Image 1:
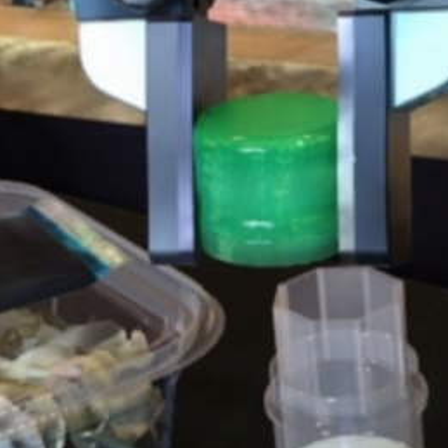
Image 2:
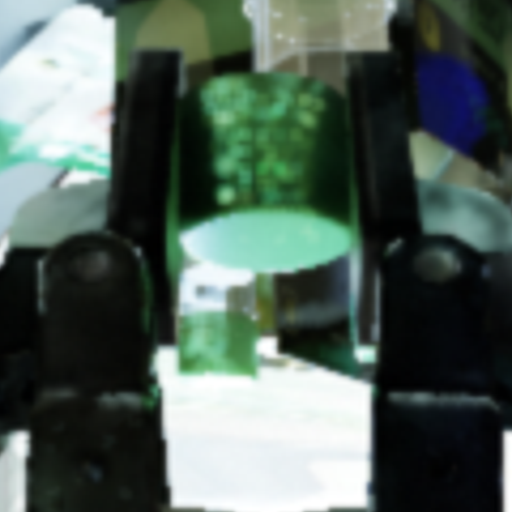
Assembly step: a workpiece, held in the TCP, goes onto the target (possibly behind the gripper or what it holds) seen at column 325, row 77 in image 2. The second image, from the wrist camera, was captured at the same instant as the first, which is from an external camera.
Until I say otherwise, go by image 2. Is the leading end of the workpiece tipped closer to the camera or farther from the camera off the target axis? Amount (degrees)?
4° farther

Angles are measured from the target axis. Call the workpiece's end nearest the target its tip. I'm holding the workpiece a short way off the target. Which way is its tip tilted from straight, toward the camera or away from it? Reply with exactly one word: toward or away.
away

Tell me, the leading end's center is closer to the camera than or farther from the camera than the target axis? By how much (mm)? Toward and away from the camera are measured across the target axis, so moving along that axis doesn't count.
4.1 mm closer

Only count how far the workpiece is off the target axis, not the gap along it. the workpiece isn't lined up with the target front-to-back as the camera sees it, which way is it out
forward, toward the camera
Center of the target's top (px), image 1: (339, 294)
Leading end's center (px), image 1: (280, 237)
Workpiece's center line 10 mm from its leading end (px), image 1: (276, 175)
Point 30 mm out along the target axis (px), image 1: (325, 111)
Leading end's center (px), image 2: (261, 115)
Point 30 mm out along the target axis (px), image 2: (336, 271)
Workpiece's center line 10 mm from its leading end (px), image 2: (263, 178)
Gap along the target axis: 7.7 mm
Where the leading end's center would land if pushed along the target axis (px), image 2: (260, 66)
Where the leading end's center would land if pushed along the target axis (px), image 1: (284, 281)
